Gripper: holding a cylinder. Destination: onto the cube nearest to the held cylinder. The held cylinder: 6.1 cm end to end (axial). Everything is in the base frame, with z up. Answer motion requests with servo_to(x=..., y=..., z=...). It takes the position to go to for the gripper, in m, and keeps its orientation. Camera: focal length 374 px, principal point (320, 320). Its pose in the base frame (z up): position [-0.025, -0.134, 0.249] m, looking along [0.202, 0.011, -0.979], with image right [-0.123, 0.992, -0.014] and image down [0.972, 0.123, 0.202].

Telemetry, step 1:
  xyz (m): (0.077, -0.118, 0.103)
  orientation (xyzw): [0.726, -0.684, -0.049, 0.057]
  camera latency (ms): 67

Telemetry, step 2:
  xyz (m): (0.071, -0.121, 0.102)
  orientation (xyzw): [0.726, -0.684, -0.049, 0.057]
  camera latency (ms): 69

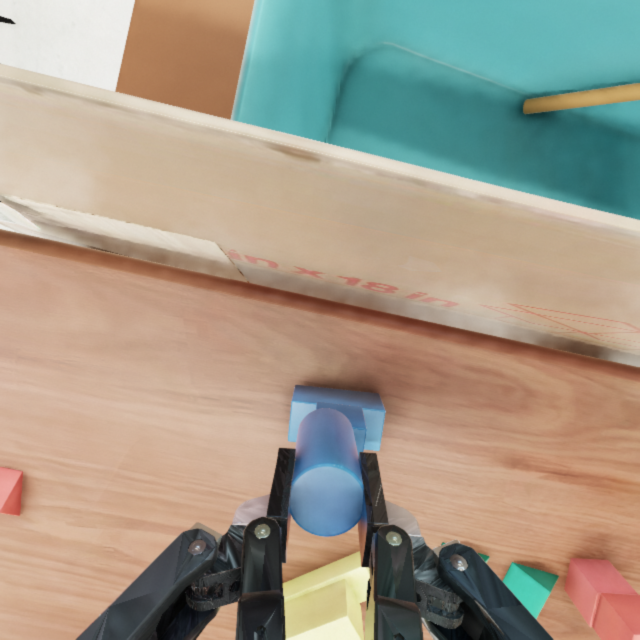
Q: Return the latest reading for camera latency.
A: 69 ms

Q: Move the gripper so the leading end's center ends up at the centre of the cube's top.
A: servo_to(x=0.083, y=-0.113, z=0.097)

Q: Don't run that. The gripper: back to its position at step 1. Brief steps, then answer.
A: Now at (0.071, -0.121, 0.102)
Move by (0.006, 0.003, 0.001)
x: 0.071 + 0.006 = 0.077
y: -0.121 + 0.003 = -0.118
z: 0.102 + 0.001 = 0.103
So: servo_to(x=0.077, y=-0.118, z=0.103)
